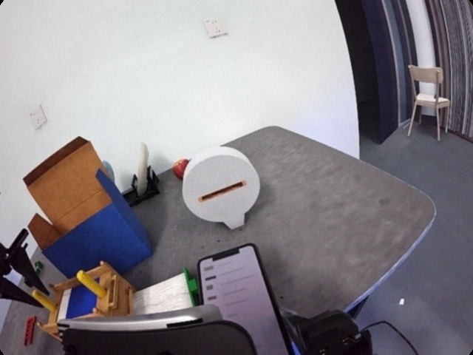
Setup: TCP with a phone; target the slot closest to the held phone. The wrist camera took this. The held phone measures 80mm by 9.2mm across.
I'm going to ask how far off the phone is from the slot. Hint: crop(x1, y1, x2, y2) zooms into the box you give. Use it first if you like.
crop(100, 115, 340, 355)
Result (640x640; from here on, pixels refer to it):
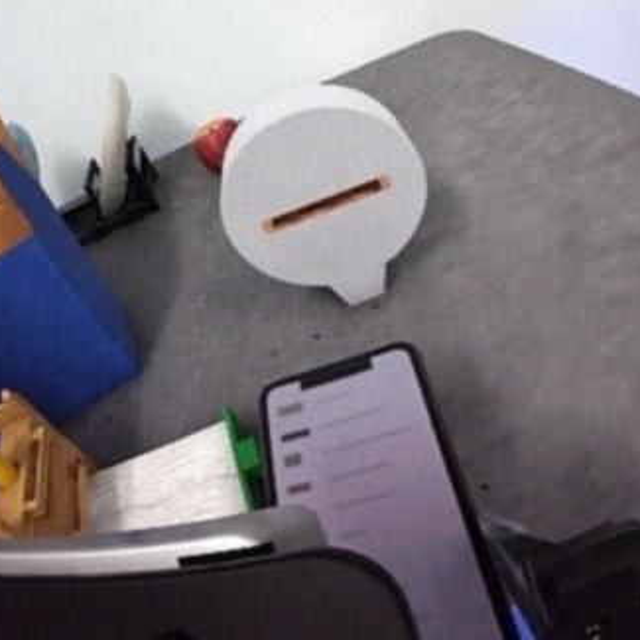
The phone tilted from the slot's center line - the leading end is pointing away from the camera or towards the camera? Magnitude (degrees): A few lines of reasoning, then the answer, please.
If it were straight, the phone would be seen about 49° from end-on
It's seen about 54° from end-on
Its back end leans 54 - 49 = 5° away from the camera, so its leading end points towards the camera
Final answer: Towards, 5°
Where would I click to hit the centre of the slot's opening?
(325, 204)
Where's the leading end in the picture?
(335, 365)
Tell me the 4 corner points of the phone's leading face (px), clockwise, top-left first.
(265, 381), (402, 336), (407, 346), (272, 389)
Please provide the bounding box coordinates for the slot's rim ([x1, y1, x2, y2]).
[271, 181, 381, 228]
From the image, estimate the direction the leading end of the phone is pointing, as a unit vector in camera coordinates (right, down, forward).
[-0.19, -0.53, 0.82]
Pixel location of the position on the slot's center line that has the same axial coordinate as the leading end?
(367, 359)
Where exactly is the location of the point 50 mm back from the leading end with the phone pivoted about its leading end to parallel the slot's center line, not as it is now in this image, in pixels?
(355, 451)
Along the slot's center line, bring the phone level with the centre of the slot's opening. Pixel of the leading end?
(304, 208)
